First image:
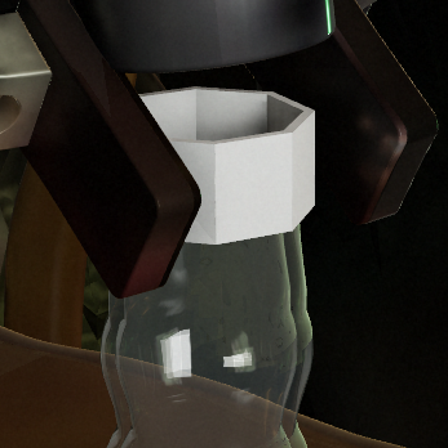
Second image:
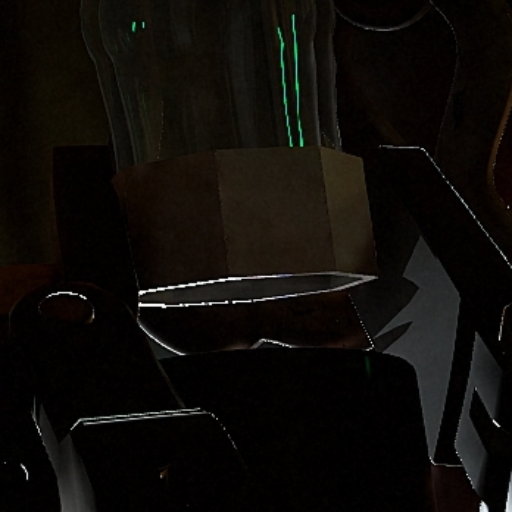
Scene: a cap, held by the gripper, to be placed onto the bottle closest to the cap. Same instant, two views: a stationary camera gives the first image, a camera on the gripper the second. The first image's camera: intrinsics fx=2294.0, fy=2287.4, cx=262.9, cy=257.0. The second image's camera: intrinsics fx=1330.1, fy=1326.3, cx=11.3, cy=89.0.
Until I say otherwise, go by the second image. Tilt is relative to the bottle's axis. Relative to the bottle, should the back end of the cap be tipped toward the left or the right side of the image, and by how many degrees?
Toward the right side, 1.7 degrees
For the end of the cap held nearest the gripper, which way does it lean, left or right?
left
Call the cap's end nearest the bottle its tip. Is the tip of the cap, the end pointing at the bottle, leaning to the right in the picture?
Yes
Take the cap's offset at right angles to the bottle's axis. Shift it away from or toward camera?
Toward
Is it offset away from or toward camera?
Away
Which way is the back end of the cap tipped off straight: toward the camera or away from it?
The back end is tipped toward the camera.
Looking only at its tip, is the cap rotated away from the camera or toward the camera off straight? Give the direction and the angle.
Away from the camera, 7.4°
